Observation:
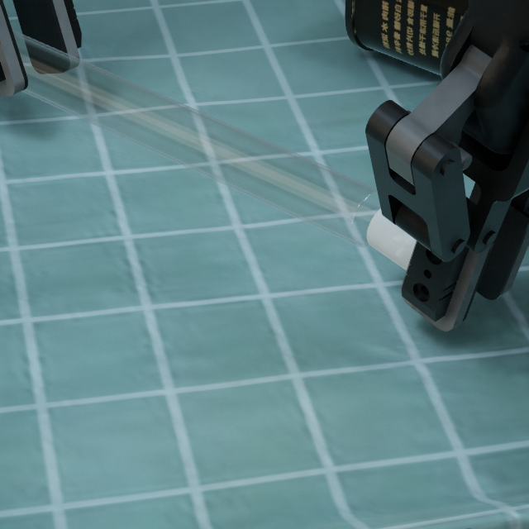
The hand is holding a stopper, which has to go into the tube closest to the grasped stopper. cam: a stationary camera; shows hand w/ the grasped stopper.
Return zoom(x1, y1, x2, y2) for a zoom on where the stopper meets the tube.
zoom(320, 160, 430, 270)
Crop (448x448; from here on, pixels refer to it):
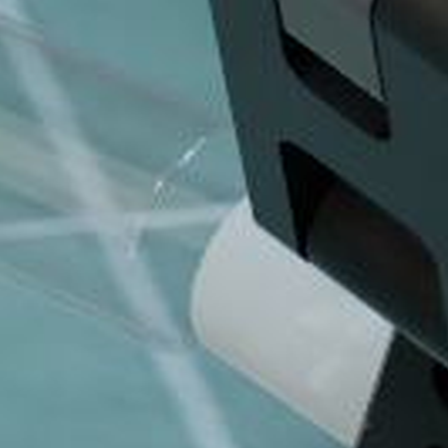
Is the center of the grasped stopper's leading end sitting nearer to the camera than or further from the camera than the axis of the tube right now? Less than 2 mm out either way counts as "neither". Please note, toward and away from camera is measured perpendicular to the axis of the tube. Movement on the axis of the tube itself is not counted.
further
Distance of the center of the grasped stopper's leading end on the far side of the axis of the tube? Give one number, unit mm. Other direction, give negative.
2.9
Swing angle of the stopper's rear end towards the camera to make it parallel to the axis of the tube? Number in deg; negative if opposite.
5
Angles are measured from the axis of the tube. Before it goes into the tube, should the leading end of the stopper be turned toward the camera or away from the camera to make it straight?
away
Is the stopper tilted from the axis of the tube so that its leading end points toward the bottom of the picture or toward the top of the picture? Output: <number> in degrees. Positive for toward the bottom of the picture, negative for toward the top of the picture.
-6
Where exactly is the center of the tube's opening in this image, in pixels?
[212, 240]
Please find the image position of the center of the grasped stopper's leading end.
[250, 258]
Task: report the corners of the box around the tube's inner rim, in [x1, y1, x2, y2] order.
[138, 134, 285, 345]
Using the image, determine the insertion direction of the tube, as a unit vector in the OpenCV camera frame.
[-0.73, -0.35, 0.58]
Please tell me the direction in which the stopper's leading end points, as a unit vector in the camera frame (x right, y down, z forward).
[-0.73, -0.46, 0.50]
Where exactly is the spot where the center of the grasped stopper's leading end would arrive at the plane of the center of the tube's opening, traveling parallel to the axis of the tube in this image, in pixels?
[230, 249]
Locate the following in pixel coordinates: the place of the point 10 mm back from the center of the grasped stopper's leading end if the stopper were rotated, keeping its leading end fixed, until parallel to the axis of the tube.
[347, 301]
